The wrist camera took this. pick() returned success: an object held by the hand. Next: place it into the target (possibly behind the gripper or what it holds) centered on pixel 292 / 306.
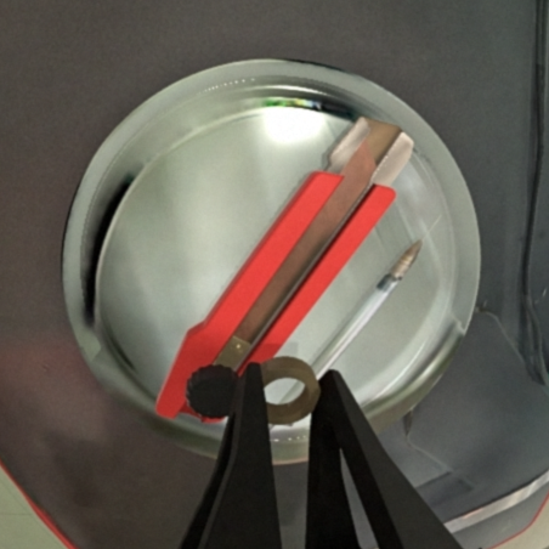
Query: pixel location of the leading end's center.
[281, 385]

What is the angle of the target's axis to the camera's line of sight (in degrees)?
28°

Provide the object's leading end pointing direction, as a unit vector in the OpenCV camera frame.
[-0.18, -0.38, 0.91]

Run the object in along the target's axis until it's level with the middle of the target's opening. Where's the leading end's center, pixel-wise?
[275, 365]

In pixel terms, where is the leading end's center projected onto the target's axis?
[299, 322]

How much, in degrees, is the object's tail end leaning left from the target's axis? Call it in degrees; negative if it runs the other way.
1

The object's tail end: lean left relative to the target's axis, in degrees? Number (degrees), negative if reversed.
1

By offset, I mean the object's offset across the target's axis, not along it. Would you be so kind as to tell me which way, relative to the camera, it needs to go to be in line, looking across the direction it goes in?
Toward the camera
